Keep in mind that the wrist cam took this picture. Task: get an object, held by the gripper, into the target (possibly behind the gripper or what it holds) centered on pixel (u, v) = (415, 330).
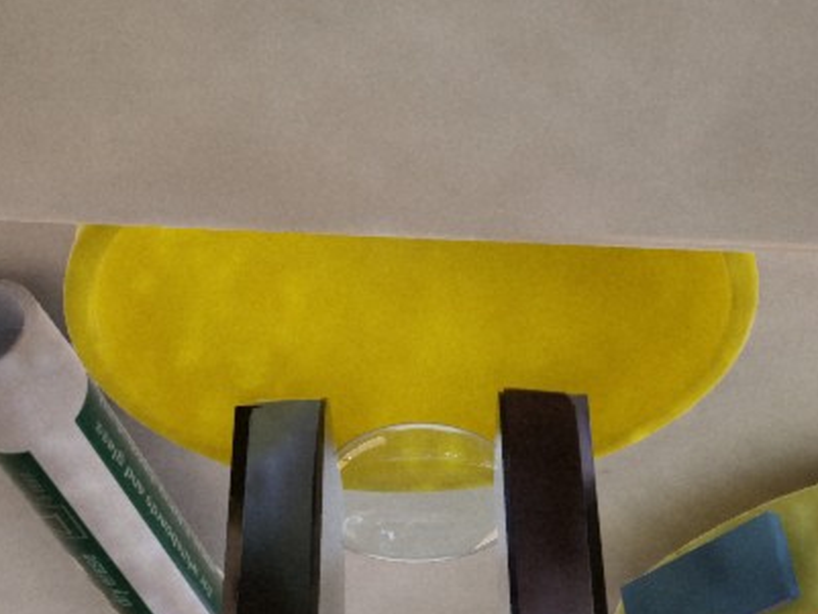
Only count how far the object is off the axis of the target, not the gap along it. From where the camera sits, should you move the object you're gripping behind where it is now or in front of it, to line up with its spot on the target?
In front

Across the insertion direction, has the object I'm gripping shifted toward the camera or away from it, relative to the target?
It has shifted away from the camera.
